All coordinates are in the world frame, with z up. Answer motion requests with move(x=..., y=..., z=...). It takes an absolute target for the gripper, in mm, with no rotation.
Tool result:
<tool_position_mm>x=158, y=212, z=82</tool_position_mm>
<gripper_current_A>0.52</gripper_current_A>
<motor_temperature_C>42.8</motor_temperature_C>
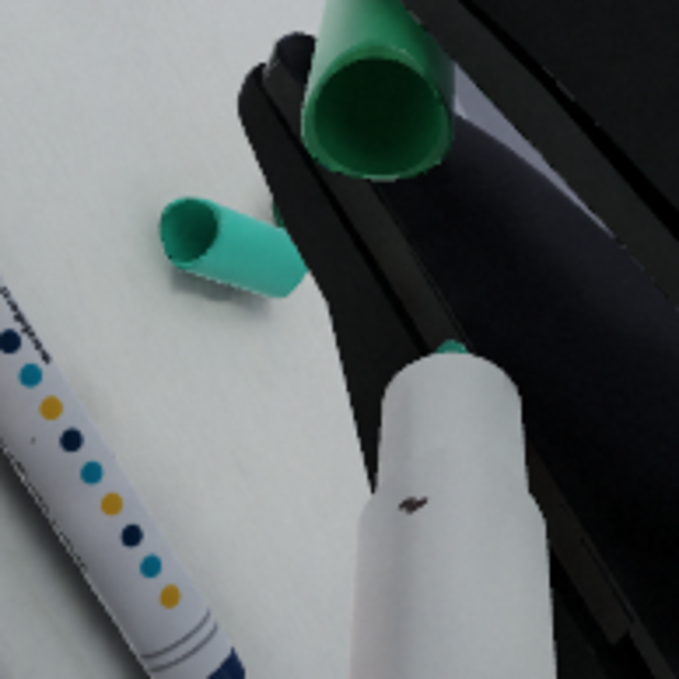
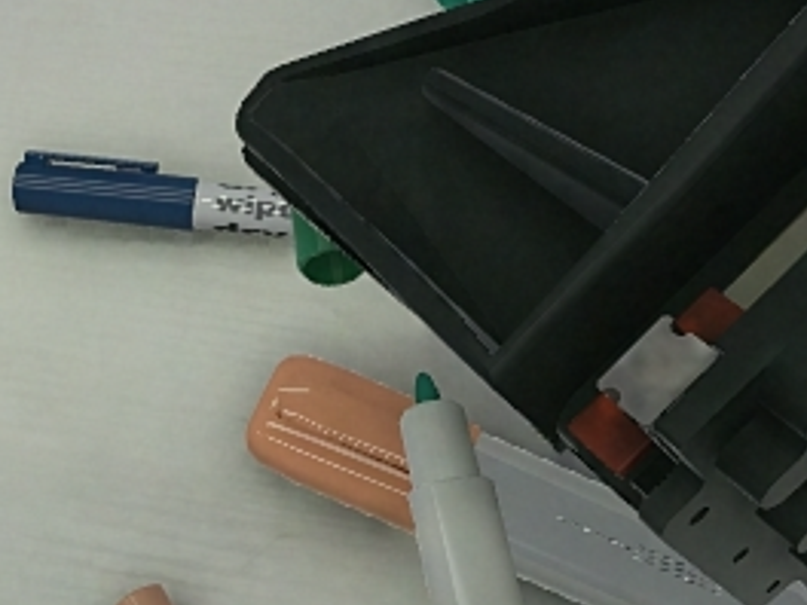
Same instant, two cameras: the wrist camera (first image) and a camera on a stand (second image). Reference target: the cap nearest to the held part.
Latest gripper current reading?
0.52 A
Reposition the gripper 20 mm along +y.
move(x=158, y=232, z=82)
